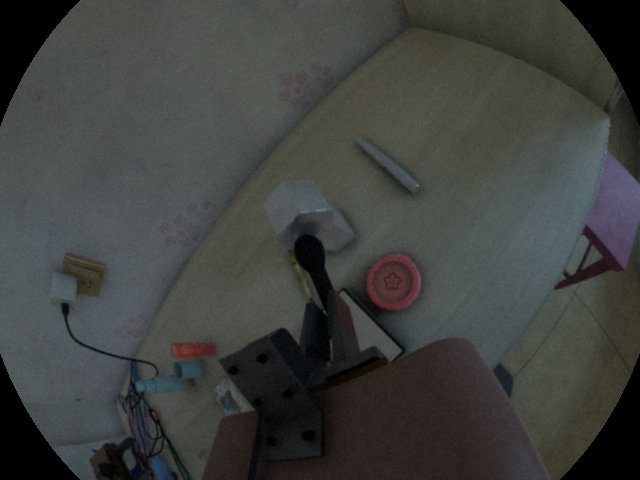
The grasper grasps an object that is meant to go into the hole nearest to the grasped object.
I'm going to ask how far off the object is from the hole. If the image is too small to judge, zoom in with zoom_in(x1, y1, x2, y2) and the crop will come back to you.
zoom_in(250, 190, 350, 290)
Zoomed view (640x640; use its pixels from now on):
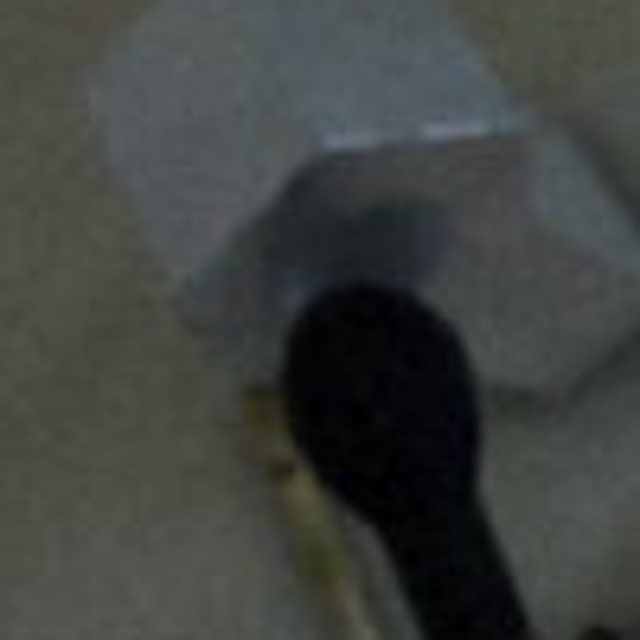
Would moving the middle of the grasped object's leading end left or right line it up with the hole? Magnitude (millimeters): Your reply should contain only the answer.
Right, 6 mm
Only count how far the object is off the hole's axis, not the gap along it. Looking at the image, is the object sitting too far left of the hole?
Yes
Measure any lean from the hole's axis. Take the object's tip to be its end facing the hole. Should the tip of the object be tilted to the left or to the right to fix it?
The tip should be tilted to the left.
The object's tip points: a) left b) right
b
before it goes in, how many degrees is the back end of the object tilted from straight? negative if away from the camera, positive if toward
+3.7°
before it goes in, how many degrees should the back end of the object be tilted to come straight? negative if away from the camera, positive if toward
-3.7°
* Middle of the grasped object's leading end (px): (339, 298)
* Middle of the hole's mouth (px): (369, 265)
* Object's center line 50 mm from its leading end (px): (462, 598)
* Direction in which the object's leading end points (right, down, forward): [-0.35, -0.78, 0.52]
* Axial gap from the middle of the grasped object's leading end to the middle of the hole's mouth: 3 mm
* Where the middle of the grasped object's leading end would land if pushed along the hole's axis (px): (331, 284)
